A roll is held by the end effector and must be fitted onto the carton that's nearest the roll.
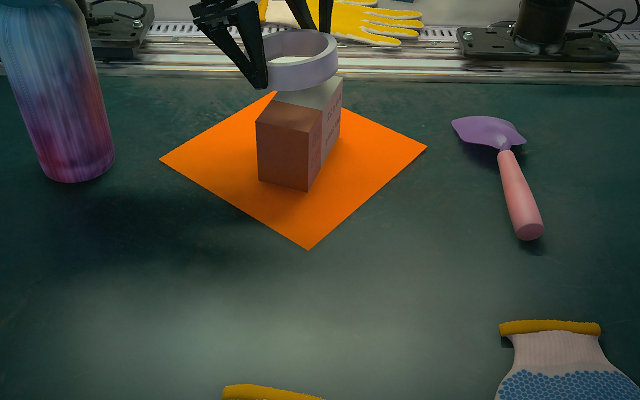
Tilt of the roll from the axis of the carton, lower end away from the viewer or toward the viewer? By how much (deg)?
5° toward

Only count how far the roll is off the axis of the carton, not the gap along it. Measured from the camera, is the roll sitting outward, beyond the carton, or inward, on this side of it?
Outward

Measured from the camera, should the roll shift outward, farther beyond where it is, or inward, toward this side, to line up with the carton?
Inward

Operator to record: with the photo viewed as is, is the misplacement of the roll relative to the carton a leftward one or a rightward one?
Leftward
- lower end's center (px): (293, 70)
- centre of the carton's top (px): (301, 97)
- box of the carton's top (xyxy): [254, 67, 343, 132]
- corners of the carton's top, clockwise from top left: (294, 67), (343, 77), (309, 132), (254, 120)
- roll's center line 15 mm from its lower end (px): (291, 55)
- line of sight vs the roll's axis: 66°
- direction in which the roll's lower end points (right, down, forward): [0.09, 0.80, 0.59]
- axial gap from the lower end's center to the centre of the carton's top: 21.5 mm
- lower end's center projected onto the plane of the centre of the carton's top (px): (293, 90)
